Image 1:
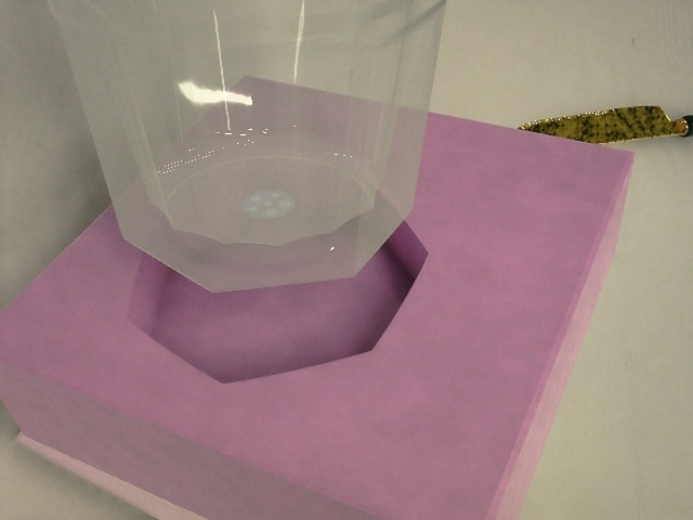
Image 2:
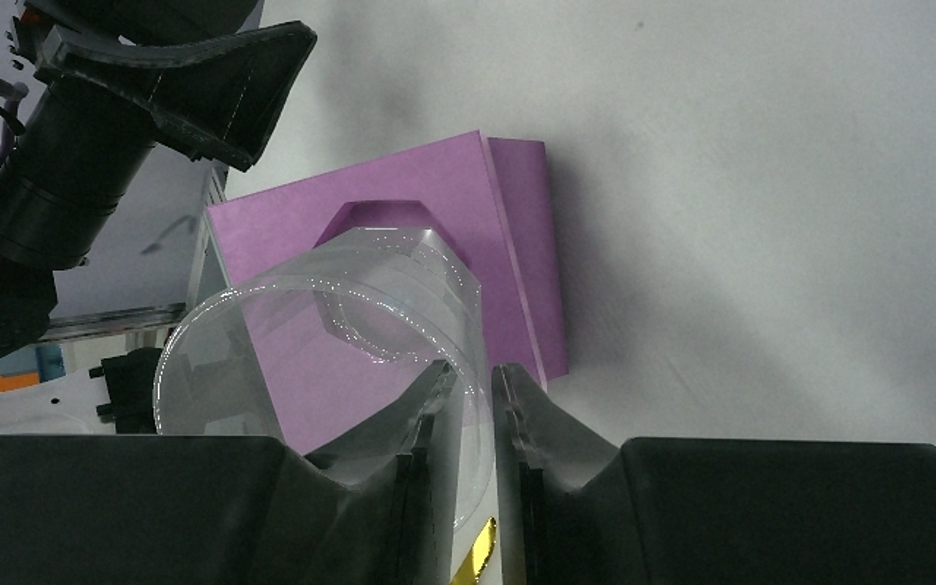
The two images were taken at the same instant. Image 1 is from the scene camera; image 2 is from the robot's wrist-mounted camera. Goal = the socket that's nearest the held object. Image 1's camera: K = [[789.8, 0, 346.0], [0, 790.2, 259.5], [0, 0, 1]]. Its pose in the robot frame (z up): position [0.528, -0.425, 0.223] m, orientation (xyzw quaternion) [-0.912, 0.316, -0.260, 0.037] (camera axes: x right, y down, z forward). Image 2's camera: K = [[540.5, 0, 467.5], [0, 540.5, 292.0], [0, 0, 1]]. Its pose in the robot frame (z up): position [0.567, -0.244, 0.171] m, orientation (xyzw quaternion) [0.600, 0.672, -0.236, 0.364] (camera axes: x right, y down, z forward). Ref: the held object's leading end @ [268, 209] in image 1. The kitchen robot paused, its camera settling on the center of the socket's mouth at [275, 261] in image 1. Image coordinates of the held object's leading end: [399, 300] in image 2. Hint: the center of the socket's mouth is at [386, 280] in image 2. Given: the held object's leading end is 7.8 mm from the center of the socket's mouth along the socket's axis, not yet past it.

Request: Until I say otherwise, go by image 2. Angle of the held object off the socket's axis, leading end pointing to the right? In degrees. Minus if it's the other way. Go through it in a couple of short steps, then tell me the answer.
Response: Leading end at [399, 300]
50 mm back along its center line: [365, 360]
If it were straight, that would be at [359, 334]
The difference has a component of 4.1 px to the right
At about 3.14 px/mm, that's 4.1 / 3.14 = 1.3 mm
Its tail end leans asin(1.3 / 50) = 1° that way, so its leading end points to the left
=> -1
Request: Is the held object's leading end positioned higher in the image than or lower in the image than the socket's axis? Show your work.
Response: Leading end at [399, 300], socket at [386, 280]
Gap along the axis ≈ 7.8 mm
Pushed straight in, it lands at [404, 296]
Its miss has a component of 15.7 px toward the bottom of the picture
Scale that way ≈ 2.39 px/mm
Offset = 15.7 / 2.39 = 6.6 mm
=> lower
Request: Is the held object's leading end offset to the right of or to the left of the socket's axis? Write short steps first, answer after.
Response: Leading end at [399, 300], socket at [386, 280]
Gap along the axis ≈ 7.8 mm
Pushed straight in, it lands at [404, 296]
Its miss has a component of 16.9 px to the right
Scale that way ≈ 2.38 px/mm
Offset = 16.9 / 2.38 = 7.1 mm
=> right
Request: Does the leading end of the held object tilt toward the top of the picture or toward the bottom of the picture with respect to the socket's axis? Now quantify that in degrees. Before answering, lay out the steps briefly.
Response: Leading end at [399, 300]
50 mm back along its center line: [365, 360]
If it were straight, that would be at [359, 334]
The difference has a component of 26.5 px toward the bottom of the picture
At about 3.11 px/mm, that's 26.5 / 3.11 = 8.5 mm
Its tail end leans asin(8.5 / 50) = 10° that way, so its leading end points toward the top of the picture
=> up, 10°
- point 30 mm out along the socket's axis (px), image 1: [253, 157]
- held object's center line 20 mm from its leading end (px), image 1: [263, 131]
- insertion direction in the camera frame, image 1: [0.09, 0.71, 0.69]
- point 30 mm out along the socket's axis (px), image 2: [363, 295]
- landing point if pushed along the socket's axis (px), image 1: [273, 233]
